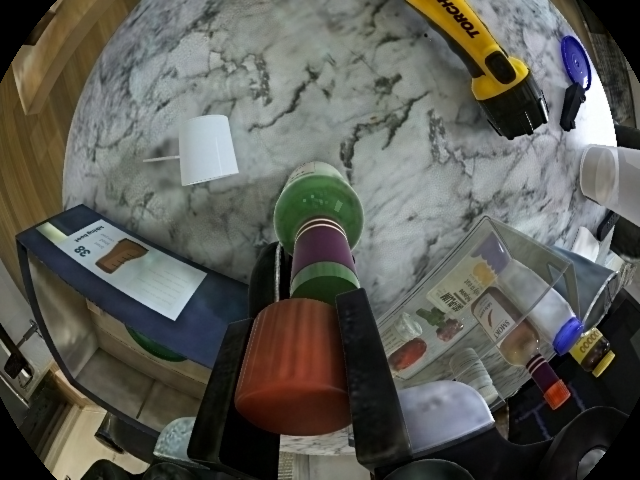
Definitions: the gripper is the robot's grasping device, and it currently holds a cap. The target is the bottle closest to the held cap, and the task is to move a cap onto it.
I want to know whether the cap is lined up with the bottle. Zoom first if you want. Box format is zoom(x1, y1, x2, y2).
zoom(170, 200, 420, 450)
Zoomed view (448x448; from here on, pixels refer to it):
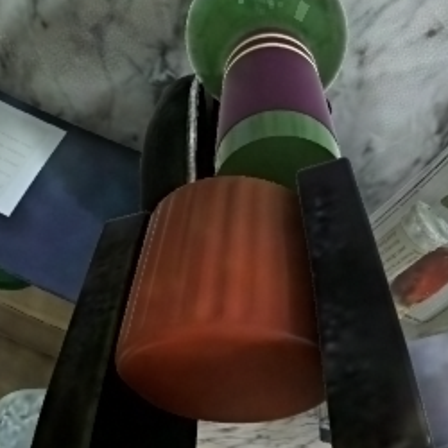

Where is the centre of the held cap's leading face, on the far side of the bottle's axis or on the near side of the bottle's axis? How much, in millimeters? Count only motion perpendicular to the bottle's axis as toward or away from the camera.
Far side, 0.5 mm

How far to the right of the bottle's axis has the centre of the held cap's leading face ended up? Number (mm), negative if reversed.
-6.5

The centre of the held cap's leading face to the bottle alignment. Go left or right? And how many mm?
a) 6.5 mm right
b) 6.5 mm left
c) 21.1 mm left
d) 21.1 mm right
a

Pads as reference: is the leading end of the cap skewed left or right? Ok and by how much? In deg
Right, 0.2 degrees
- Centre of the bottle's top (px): [280, 192]
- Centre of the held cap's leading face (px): [236, 243]
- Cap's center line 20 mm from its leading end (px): [229, 375]
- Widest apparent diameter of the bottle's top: 134 px
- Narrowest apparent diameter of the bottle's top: 104 px
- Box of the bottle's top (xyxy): [213, 136, 347, 239]
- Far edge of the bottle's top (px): [279, 240]
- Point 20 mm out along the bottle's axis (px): [289, 296]

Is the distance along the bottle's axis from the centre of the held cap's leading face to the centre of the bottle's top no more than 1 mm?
No
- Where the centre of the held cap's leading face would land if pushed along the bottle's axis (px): [238, 196]
